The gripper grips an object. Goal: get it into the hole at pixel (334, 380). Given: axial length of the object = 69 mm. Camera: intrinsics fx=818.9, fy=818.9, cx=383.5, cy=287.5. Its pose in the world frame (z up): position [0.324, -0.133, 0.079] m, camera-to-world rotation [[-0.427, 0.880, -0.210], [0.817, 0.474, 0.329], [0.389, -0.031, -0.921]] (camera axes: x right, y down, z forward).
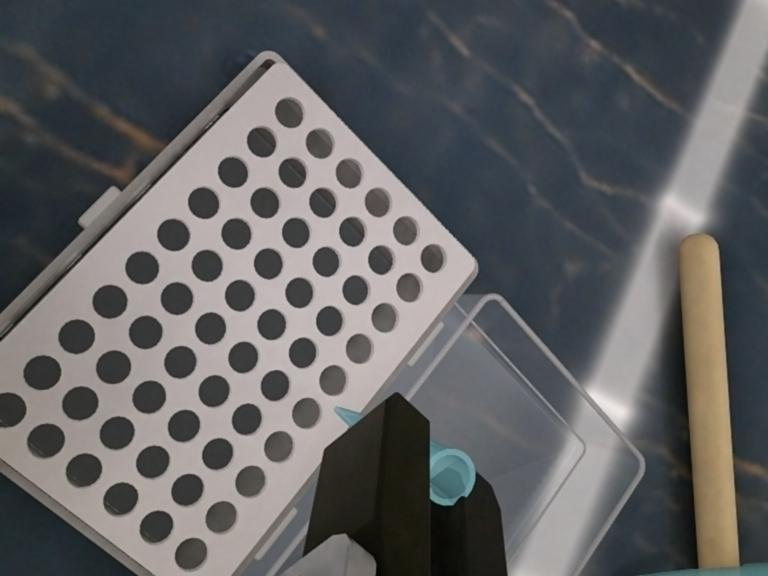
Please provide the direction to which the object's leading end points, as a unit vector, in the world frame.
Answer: [-0.08, 0.04, -1.00]
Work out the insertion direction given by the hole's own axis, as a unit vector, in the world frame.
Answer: [0.00, 0.00, -1.00]
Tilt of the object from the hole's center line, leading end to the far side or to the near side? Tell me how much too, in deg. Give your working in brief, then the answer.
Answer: If it were straight, the object would be seen about 21° from end-on
It's seen about 18° from end-on
Its tail end leans 21 - 18 = 3° to the near side, so its leading end points to the far side
Final answer: far side, 3°
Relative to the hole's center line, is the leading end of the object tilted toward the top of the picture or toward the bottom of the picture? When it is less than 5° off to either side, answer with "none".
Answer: none
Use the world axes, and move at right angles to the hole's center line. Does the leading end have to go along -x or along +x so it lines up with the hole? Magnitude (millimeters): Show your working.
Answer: Move toward the bottom of the picture ≈ -6.7 mm, along [0.98, 0.20, 0.00]
Move to the far side ≈ -0.9 mm, along [-0.20, 0.98, 0.00]
x: -6.7 × 0.98 + -0.9 × -0.2 = -6.4 mm
Final answer: -x, 6.4 mm
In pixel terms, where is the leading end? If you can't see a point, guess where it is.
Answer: [336, 409]
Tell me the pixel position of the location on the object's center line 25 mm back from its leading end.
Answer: [368, 427]
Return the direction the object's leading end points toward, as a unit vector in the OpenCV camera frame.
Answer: [-0.32, -0.02, 0.95]
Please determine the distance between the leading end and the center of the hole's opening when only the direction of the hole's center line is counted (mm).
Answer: 4.8 mm
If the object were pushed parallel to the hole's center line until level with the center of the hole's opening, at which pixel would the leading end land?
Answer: [330, 407]
